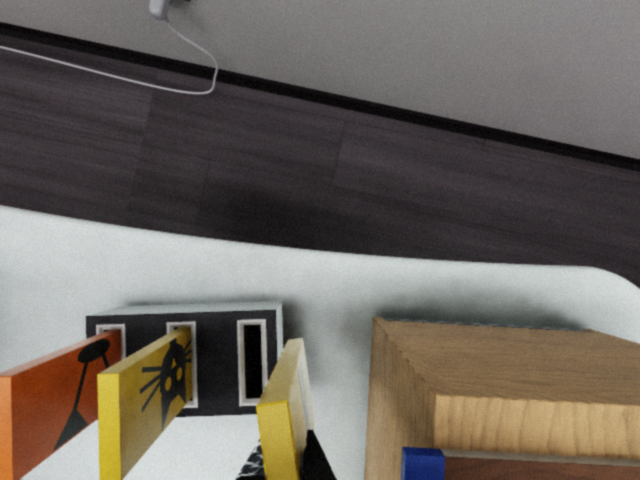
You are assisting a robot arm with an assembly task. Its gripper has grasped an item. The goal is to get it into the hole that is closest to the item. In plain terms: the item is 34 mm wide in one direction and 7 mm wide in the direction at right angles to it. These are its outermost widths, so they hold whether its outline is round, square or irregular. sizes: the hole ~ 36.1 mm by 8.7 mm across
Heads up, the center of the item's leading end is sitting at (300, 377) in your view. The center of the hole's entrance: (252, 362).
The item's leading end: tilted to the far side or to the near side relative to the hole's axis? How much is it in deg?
far side, 4.6°
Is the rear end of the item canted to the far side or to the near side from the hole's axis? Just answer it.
near side
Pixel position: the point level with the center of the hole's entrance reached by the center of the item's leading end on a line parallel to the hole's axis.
(302, 366)
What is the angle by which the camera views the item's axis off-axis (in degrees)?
13.6°
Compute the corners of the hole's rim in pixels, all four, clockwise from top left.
(240, 323), (262, 322), (264, 401), (242, 402)
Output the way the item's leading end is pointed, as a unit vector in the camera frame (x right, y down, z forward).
[-0.01, 0.10, 0.99]
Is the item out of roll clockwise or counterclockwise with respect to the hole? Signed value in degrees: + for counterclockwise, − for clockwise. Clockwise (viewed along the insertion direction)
6.9
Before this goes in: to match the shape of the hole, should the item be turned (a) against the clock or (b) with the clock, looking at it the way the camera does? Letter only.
b
